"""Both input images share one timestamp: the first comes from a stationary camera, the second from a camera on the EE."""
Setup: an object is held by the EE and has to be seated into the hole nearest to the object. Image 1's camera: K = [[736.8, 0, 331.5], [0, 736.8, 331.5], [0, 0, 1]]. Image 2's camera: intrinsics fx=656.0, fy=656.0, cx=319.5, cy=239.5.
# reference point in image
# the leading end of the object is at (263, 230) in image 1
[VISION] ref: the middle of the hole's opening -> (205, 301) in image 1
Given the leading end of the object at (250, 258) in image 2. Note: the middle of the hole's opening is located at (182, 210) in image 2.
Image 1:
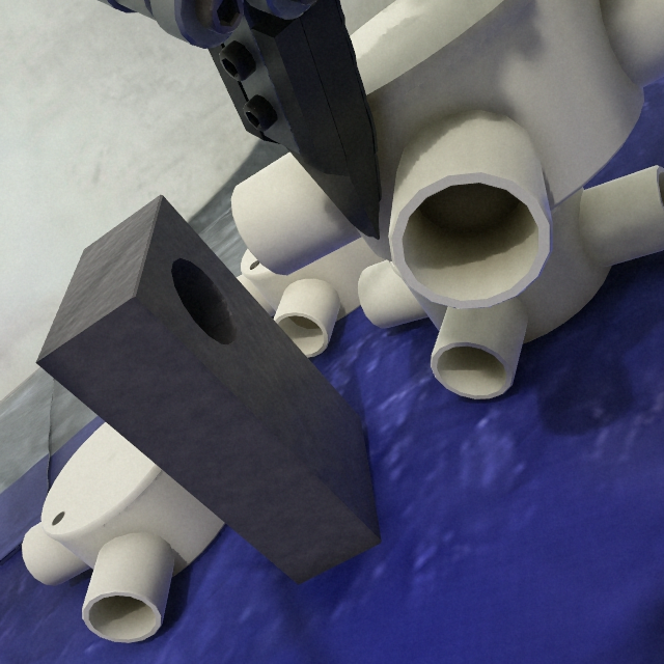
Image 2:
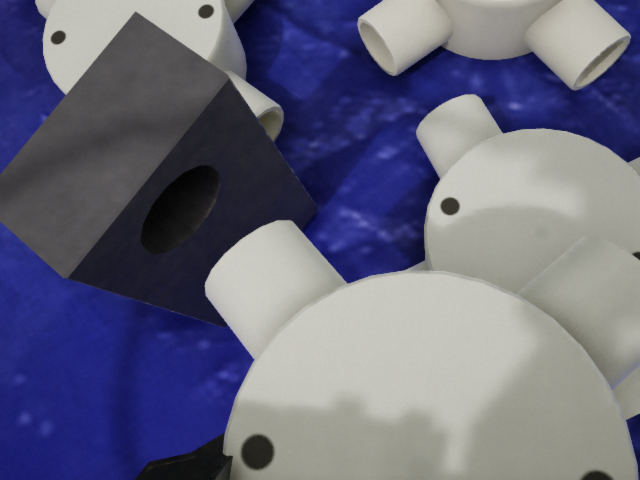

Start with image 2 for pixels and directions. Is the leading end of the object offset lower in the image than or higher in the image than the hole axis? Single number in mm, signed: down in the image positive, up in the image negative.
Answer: -1.1
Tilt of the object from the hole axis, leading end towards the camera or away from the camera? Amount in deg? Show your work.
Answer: If it were straight, the object would be seen about 70° from end-on
It's seen about 69° from end-on
Its back end leans 70 - 69 = 1° towards the camera, so its leading end points away from the camera
Answer: 1° away
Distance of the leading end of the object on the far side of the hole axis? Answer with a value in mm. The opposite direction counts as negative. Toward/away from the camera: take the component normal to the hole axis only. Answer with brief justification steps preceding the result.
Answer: Image 2: leading end at (250, 258), hole at (182, 210)
Image 1: leading end at (263, 230), hole at (205, 301)
Let g be the gap along the axis, d the offset away from image 2's camera, and s the offset downward in image 2
s ≈ -1.1 mm
In image 2 it looks 17.7 mm out along the axis: 0.89 g + 0.46 d = 17.7
In image 1 it looks -6.7 mm across the axis (down is positive): 0.92 d + 0.38 s = -6.7
Solving: g = 23.4 mm, d = -6.8 mm
Answer: -6.8
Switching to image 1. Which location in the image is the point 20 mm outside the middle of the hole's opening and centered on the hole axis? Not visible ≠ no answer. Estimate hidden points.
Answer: (268, 260)
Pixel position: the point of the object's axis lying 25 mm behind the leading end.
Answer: (348, 181)
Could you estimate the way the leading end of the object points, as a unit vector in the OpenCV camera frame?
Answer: [-0.82, 0.39, 0.43]
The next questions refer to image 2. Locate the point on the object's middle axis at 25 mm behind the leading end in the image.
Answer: (322, 346)
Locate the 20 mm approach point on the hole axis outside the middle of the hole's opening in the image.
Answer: (244, 259)
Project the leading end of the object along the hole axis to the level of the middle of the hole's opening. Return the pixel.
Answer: (174, 198)
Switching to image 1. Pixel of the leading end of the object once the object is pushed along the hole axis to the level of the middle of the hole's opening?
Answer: (188, 280)
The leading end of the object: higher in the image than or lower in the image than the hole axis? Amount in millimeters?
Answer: 6.7 mm higher
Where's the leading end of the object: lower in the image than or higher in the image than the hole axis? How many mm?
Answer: 6.7 mm higher
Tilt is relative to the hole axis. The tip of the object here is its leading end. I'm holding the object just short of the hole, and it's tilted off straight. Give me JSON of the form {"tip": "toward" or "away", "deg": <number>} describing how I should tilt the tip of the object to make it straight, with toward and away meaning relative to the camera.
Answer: {"tip": "toward", "deg": 11}
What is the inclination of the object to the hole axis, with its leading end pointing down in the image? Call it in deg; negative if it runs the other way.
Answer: -4
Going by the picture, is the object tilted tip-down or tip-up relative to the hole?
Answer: tip-up
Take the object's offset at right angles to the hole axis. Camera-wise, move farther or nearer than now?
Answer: Farther
